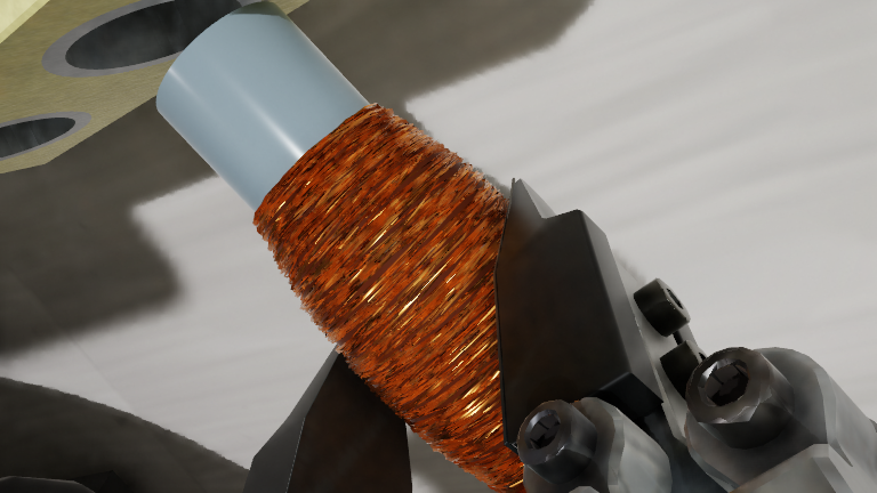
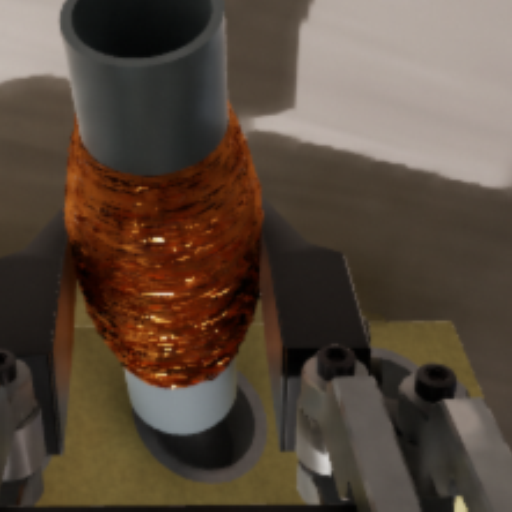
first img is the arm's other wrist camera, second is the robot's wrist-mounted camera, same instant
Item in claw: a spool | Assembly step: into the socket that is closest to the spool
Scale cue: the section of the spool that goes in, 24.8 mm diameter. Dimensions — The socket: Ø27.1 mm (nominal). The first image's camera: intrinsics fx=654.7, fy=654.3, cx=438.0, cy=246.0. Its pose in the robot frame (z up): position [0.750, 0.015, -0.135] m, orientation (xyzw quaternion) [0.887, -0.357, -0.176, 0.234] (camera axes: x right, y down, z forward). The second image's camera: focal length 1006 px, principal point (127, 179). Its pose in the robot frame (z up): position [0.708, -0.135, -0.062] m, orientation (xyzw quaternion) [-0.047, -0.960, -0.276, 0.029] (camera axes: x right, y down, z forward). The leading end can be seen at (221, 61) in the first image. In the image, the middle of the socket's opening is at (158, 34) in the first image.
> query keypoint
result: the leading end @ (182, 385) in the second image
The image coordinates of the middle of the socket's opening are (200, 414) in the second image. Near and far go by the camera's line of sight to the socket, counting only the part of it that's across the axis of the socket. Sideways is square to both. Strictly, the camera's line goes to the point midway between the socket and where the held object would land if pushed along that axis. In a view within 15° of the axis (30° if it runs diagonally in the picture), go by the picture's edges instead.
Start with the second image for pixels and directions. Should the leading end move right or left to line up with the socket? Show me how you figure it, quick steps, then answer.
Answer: Leading end at (182, 385), socket at (200, 414)
Gap along the axis ≈ 7.2 mm
Pushed straight in, it lands at (172, 399)
Its miss has a component of 31.4 px left
Scale that way ≈ 4.35 px/mm
Offset = 31.4 / 4.35 = 7.2 mm
So: right
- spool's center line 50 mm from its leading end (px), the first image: (440, 294)
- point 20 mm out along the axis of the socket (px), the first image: (212, 156)
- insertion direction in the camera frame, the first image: [-0.37, -0.92, -0.15]
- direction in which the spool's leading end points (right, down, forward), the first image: [-0.68, -0.73, -0.04]
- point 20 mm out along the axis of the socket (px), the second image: (231, 374)
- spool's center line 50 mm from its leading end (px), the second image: (168, 250)
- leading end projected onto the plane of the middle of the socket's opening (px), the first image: (202, 17)
